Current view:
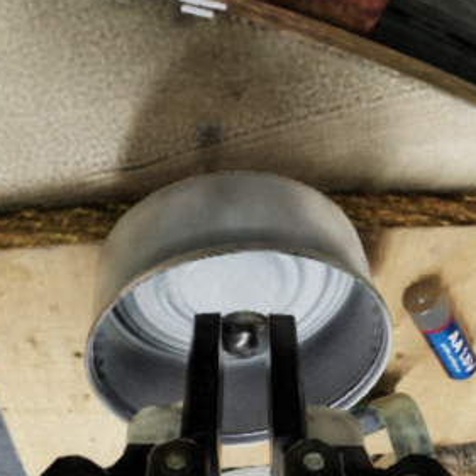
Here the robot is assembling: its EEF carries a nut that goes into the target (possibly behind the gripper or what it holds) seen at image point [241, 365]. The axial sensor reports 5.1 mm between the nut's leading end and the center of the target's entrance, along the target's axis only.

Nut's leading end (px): (244, 330)
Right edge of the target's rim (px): (388, 344)
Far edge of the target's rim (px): (252, 440)
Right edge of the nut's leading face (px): (275, 328)
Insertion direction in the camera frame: [-0.14, -0.78, 0.61]
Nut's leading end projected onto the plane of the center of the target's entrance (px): (242, 314)
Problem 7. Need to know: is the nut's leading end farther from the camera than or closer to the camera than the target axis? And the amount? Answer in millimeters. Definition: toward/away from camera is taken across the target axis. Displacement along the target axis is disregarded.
Closer, 21 mm
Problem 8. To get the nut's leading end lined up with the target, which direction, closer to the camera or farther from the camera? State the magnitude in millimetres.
Farther, 21 mm
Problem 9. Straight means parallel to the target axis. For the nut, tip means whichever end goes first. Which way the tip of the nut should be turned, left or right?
It should be turned to the left.
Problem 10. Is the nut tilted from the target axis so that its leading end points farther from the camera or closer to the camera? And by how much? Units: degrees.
Farther, 2 degrees
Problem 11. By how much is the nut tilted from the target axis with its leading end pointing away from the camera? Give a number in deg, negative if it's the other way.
2
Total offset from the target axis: 21 mm
